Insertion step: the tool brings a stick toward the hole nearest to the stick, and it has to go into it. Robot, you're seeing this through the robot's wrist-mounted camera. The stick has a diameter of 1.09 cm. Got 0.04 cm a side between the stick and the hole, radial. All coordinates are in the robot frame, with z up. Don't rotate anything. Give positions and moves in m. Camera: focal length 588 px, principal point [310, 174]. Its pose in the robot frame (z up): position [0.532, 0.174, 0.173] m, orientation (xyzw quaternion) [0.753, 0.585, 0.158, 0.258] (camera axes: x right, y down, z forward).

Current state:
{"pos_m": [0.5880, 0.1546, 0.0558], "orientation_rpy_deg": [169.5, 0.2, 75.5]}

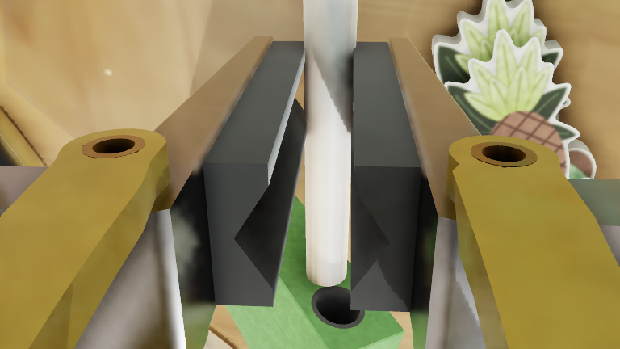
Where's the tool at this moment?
[0.5880, 0.1546, 0.0558]

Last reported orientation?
[169.5, 0.2, 75.5]

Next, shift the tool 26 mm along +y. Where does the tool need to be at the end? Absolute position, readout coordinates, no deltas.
[0.5880, 0.1806, 0.0558]
